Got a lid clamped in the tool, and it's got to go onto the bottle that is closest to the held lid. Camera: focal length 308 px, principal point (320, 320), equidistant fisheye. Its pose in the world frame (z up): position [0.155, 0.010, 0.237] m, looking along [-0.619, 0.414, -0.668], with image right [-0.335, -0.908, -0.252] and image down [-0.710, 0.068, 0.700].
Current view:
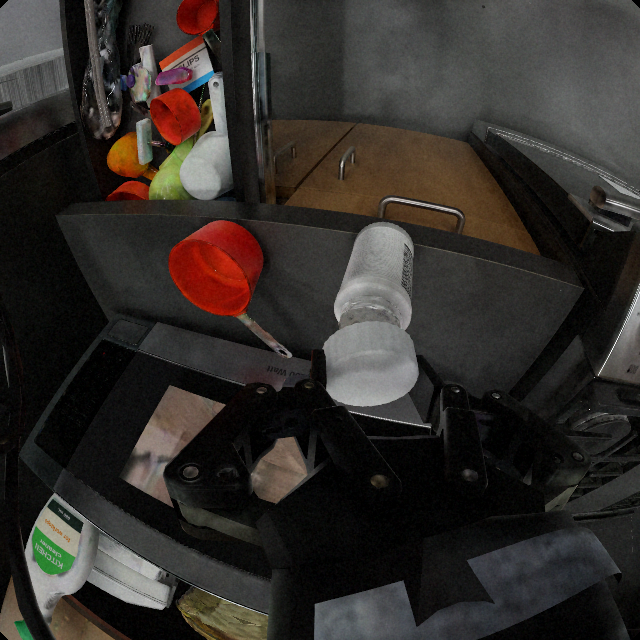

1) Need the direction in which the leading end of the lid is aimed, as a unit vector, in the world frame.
[0.05, 0.24, -0.97]

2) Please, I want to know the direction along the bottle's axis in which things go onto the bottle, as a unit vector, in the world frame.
[0.00, 0.00, -1.00]

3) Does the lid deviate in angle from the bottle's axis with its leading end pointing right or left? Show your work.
Leading end at (367, 354)
10 mm back along its center line: (369, 368)
If it were straight, that would be at (364, 368)
The difference has a component of 4.6 px right
At about 1.88 px/mm, that's 4.6 / 1.88 = 2.4 mm
Its tail end leans asin(2.4 / 10) = 14° that way, so its leading end points left
Final answer: left

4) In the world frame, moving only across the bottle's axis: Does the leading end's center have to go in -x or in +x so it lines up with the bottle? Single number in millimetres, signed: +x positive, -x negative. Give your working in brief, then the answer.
Move right ≈ -2.1 mm, along [-0.36, -0.93, 0.00]
Move away from the camera ≈ 11.8 mm, along [-0.93, 0.36, 0.00]
x: -2.1 × -0.36 + 11.8 × -0.93 = -10.2 mm
Final answer: -10.2

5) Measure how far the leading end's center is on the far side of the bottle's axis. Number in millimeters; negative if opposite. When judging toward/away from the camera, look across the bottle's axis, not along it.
-11.8

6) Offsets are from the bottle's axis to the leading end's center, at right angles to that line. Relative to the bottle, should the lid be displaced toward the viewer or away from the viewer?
Away from the viewer

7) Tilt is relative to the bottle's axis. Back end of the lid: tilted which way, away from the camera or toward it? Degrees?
Toward the camera, 2°
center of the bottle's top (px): (368, 329)
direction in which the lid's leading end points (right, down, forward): [0.01, -0.70, 0.72]
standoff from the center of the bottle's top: 28.7 mm
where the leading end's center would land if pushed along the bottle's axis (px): (374, 317)
